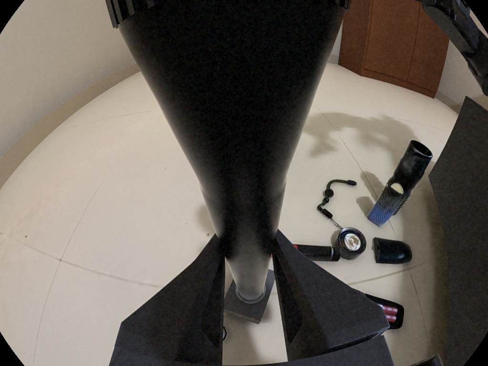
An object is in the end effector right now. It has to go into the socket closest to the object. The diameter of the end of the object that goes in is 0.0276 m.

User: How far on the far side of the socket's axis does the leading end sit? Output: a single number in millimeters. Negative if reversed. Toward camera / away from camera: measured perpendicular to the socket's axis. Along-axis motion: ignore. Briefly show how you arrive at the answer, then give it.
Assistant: Leading end at [250, 287], socket at [250, 289]
Gap along the axis ≈ 4.4 mm
Pushed straight in, it lands at [250, 288]
Its miss has a component of 0.3 px away from the camera
Scale that way ≈ 0.84 px/mm
Offset = 0.3 / 0.84 = 0.4 mm
So: 0.4
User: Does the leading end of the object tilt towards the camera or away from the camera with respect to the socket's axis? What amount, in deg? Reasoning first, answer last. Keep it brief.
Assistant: If it were straight, the object would be seen about 16° from end-on
It's seen about 12° from end-on
Its top leans 16 - 12 = 4° towards the camera, so its leading end points away from the camera
So: Away, 4°
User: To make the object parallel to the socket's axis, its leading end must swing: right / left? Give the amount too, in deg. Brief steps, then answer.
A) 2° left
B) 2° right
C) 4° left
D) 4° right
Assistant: Leading end at [250, 287]
50 mm back along its center line: [250, 276]
If it were straight, that would be at [251, 272]
The difference has a component of 1.6 px left
At about 1.17 px/mm, that's 1.6 / 1.17 = 1.4 mm
Its top leans asin(1.4 / 50) = 2° that way, so its leading end points right
So: A
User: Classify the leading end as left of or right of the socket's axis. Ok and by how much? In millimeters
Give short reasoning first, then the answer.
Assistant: Leading end at [250, 287], socket at [250, 289]
Gap along the axis ≈ 4.4 mm
Pushed straight in, it lands at [250, 288]
Its miss has a component of 0.2 px right
Scale that way ≈ 0.91 px/mm
Offset = 0.2 / 0.91 = 0.2 mm
So: Right, 0.2 mm
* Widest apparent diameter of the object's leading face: 26 px
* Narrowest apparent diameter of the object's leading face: 24 px
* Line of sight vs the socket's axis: 15°
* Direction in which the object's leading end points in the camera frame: [0.05, 0.67, 0.74]
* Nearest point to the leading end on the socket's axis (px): [250, 288]
